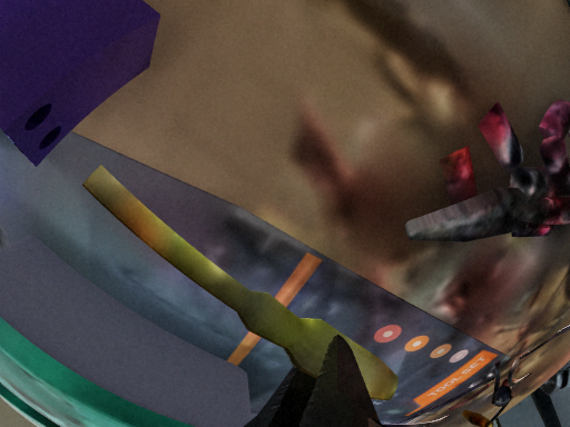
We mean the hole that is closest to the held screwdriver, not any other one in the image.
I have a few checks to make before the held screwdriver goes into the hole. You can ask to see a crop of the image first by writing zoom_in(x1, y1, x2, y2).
zoom_in(0, 60, 220, 280)
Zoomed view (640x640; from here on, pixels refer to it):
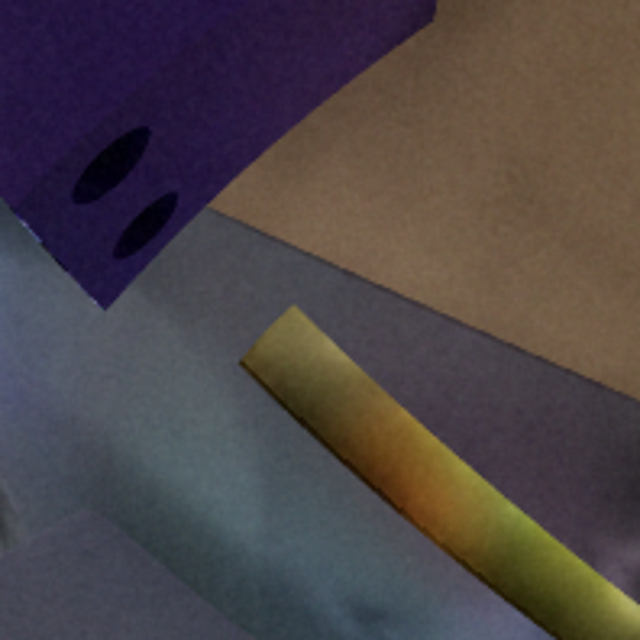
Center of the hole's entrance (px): (112, 166)
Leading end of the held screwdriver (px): (264, 332)
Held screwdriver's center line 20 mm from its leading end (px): (447, 504)
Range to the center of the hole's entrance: 7.2 cm
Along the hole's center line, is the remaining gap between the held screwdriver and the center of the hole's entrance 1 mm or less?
No
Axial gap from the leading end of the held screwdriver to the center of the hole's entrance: 20 mm
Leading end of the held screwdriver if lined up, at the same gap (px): (258, 327)
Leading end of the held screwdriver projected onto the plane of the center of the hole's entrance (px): (120, 175)
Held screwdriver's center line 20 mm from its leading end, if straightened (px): (448, 503)
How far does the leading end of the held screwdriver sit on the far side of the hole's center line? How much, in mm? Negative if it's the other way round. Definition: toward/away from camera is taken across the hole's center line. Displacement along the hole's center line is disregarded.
2
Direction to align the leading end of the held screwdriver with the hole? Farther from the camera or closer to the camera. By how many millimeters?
2 mm closer
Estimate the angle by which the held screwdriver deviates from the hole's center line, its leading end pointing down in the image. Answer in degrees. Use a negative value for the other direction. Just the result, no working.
0
